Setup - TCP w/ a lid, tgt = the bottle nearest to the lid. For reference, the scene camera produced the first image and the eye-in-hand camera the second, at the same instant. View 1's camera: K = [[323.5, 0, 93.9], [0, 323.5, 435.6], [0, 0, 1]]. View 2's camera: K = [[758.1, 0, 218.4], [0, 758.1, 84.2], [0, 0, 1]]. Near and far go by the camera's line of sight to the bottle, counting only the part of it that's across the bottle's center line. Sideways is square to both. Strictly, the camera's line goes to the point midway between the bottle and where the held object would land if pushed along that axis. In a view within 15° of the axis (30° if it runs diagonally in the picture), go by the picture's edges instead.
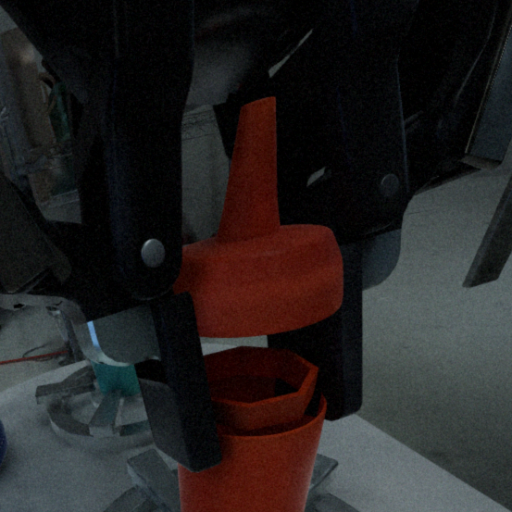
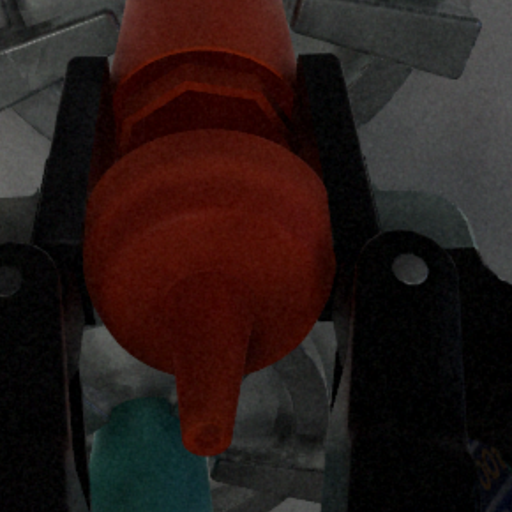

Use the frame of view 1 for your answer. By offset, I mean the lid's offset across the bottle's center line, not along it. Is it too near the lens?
No
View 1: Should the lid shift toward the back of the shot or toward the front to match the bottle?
Toward the front
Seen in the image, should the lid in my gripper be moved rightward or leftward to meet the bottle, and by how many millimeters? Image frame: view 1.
Rightward, 1.6 mm
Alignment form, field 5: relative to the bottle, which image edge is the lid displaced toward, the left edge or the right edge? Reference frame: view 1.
Left edge
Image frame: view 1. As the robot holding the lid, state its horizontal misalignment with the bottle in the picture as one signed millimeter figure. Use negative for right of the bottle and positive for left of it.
+1.6 mm
